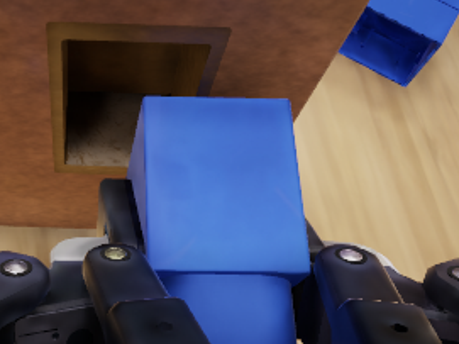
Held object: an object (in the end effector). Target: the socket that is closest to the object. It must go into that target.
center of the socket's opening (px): (125, 114)
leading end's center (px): (191, 158)
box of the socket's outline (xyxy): [61, 39, 212, 168]
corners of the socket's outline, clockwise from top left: (61, 39), (212, 44), (172, 168), (64, 164)
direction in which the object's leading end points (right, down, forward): [0.01, -0.92, 0.40]
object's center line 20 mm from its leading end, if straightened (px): (194, 233)
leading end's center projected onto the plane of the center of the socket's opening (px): (190, 119)

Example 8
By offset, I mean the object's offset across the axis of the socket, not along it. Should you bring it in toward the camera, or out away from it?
In toward the camera

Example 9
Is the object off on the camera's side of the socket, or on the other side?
the other side

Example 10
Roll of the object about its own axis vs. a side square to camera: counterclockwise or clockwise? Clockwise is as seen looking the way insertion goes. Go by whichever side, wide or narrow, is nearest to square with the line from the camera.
clockwise

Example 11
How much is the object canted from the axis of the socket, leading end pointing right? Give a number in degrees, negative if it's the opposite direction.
-1

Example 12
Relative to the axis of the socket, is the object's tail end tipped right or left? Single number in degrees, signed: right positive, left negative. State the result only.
1

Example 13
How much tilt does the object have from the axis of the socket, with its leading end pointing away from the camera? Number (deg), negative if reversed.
-1
